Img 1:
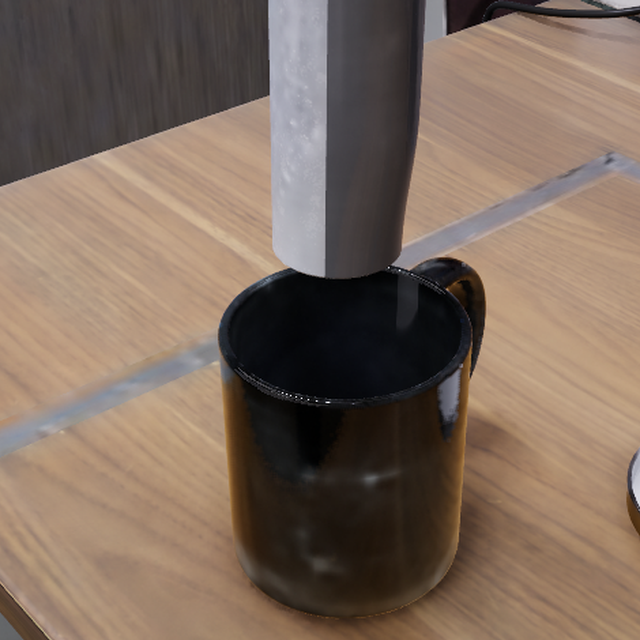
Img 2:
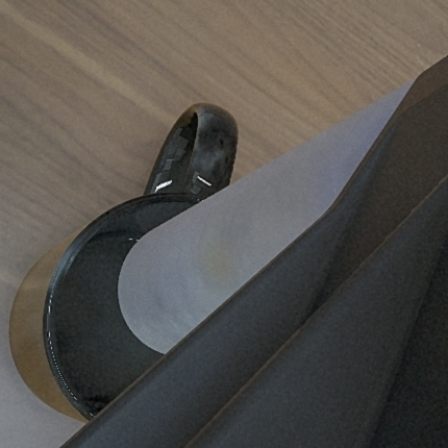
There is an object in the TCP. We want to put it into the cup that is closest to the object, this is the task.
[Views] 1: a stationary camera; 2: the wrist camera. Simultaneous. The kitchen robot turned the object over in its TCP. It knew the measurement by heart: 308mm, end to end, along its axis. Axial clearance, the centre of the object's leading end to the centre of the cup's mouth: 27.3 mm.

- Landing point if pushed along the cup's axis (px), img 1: [337, 311]
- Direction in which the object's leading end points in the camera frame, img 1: [-0.04, 0.84, 0.55]
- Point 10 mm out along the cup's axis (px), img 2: [187, 311]
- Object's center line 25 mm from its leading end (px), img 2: [212, 279]
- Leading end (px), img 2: [187, 287]
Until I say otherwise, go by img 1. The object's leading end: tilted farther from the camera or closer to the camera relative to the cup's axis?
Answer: Closer
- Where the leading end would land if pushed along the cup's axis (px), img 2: [164, 292]
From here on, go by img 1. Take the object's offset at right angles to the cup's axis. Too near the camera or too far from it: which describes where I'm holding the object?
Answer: Too far from it.
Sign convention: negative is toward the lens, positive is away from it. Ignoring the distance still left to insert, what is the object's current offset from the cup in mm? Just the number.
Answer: 9
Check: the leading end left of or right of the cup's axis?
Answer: Left
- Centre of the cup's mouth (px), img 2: [178, 312]
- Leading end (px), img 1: [337, 247]
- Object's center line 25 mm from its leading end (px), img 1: [338, 184]
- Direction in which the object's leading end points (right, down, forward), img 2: [-0.55, 0.25, 0.80]
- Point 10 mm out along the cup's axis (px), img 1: [345, 302]
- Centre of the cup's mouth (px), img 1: [345, 325]
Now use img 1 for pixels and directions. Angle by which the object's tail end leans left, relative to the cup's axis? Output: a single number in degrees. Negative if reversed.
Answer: -1
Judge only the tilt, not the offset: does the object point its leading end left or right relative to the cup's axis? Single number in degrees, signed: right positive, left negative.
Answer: -1
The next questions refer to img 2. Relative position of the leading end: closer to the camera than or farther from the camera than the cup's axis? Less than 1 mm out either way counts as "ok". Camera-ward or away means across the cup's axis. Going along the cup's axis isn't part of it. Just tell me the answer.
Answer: Closer
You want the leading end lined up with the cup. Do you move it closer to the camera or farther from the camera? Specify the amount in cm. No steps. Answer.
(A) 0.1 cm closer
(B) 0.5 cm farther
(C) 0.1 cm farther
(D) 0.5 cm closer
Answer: B
